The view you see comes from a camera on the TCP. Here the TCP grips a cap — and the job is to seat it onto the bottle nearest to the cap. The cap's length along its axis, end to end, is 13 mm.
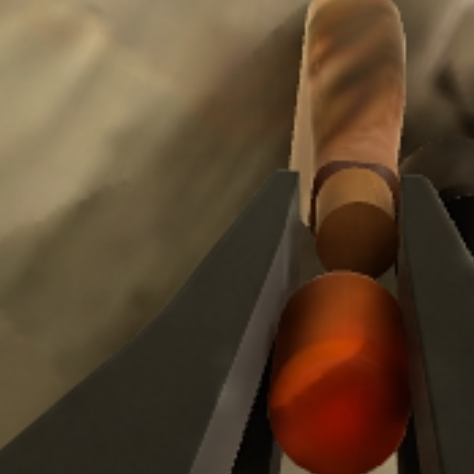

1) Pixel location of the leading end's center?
(342, 330)
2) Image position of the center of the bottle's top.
(357, 242)
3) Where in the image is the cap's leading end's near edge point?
(338, 266)
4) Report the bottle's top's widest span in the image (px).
84
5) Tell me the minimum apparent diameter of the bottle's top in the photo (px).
80
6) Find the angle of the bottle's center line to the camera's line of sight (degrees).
27
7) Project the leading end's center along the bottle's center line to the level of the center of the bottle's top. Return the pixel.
(340, 269)
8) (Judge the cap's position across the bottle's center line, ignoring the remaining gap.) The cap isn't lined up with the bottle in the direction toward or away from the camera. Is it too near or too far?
Too far
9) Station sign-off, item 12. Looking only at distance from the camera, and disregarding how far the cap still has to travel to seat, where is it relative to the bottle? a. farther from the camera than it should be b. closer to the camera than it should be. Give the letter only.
a
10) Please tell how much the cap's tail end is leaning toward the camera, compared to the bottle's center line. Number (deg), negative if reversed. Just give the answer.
+3
